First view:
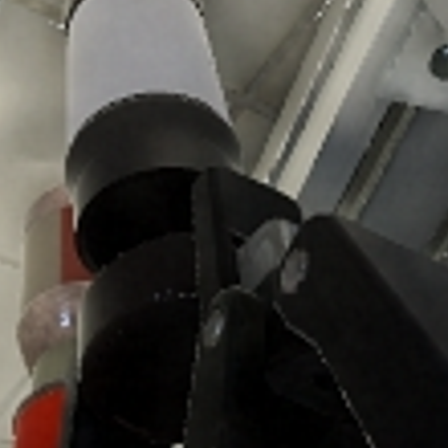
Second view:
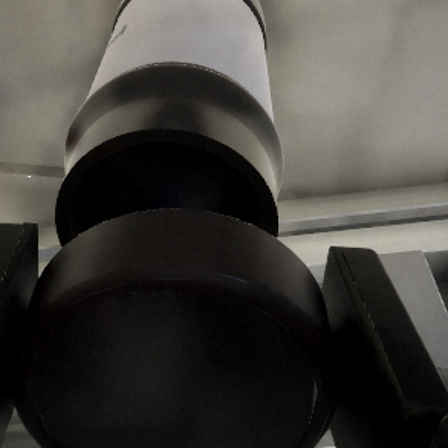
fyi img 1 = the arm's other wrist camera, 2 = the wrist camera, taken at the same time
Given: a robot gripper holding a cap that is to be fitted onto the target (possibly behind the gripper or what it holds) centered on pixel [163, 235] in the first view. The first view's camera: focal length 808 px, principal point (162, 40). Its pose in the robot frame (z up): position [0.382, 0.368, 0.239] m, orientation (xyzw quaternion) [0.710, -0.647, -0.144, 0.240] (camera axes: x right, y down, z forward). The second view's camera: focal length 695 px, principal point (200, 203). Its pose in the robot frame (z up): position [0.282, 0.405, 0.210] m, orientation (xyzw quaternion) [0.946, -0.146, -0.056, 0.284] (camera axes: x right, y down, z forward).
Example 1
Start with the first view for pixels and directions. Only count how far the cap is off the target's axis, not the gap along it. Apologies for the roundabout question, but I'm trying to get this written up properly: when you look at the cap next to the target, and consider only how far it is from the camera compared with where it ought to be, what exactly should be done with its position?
Move it farther from the camera
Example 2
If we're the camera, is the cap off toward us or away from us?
toward us
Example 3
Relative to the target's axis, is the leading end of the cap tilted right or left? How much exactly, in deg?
0 deg
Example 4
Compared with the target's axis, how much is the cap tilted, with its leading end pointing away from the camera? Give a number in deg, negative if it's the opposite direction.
1
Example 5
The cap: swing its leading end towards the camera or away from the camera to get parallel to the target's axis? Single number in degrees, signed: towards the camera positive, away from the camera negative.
1
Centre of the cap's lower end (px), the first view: (192, 313)
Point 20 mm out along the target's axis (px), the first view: (173, 306)
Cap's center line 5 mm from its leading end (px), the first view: (195, 334)
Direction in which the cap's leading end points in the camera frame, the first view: [-0.10, -0.51, 0.85]
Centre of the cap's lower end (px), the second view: (178, 330)
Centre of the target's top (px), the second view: (166, 228)
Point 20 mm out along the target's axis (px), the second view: (158, 304)
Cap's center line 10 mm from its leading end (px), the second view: (175, 380)
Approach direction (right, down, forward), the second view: [0.02, -0.55, 0.83]
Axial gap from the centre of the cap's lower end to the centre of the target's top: 23.7 mm
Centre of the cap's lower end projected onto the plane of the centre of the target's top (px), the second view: (184, 238)
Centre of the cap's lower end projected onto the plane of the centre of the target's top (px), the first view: (177, 227)
